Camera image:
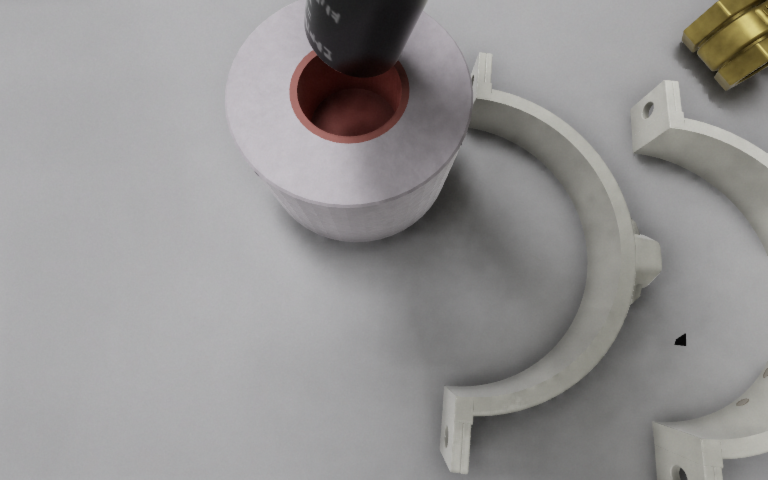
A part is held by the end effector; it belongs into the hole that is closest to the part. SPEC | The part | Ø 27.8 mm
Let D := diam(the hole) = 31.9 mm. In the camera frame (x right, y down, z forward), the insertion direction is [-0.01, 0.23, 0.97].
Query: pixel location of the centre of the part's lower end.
(354, 34)
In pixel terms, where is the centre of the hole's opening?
(349, 89)
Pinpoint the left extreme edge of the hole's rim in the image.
(297, 93)
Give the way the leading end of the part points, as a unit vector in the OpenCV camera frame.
[-0.29, 0.16, 0.94]
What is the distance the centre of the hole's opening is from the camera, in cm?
11.8 cm
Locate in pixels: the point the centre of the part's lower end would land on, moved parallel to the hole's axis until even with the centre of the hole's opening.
(356, 62)
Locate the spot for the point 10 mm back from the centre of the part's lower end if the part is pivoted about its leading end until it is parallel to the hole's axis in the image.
(351, 3)
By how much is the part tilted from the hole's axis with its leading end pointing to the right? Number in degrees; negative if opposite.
-15
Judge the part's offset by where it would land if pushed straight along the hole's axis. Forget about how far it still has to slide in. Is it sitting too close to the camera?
No
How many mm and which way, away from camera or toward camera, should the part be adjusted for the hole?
9 mm toward the camera.
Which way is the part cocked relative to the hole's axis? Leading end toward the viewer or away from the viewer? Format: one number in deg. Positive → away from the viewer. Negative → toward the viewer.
6
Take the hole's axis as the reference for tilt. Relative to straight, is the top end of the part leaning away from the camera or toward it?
It leans 6 degrees toward the camera.
